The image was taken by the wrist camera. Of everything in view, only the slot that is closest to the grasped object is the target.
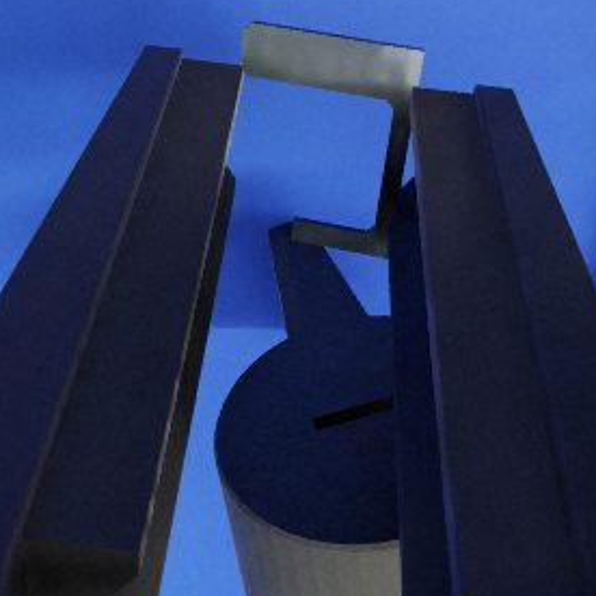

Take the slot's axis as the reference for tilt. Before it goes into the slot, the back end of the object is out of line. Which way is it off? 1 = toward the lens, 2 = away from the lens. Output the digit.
1
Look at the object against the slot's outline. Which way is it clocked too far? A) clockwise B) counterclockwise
A
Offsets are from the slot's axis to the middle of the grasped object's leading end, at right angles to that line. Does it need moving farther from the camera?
No.
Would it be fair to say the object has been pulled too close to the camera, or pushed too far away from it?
pushed
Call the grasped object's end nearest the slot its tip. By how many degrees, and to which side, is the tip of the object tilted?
15° to the left
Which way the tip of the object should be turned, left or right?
It should be turned to the right.
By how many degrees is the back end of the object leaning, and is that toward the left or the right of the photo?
15°, toward the right.
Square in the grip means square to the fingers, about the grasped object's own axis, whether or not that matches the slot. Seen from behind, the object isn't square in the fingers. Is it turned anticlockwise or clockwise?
clockwise
